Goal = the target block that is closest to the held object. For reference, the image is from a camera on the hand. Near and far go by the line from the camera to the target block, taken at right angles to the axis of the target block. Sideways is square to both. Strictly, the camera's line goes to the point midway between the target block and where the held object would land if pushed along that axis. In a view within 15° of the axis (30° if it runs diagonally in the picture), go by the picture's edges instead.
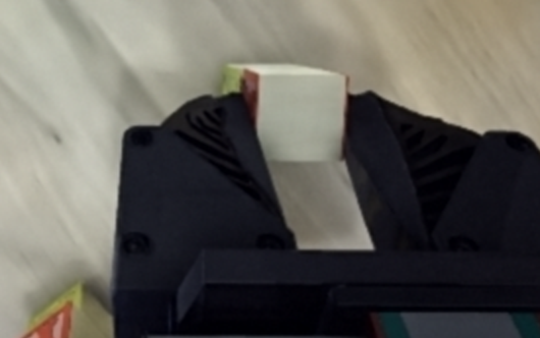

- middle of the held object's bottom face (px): (281, 106)
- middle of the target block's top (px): (276, 106)
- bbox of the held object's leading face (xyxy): [240, 68, 322, 145]
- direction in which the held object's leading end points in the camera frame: [-0.03, -0.14, 0.99]
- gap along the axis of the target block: 4 mm
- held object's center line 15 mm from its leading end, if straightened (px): (294, 112)
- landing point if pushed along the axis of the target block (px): (278, 105)
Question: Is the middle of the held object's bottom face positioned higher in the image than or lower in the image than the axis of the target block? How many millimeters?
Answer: 0 mm
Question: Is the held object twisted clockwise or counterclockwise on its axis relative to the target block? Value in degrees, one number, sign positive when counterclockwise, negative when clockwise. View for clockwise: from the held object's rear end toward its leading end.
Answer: -1
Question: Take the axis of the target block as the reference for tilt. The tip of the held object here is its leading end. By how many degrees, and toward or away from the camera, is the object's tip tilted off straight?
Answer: 5 degrees, away from the camera.
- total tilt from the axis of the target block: 6°
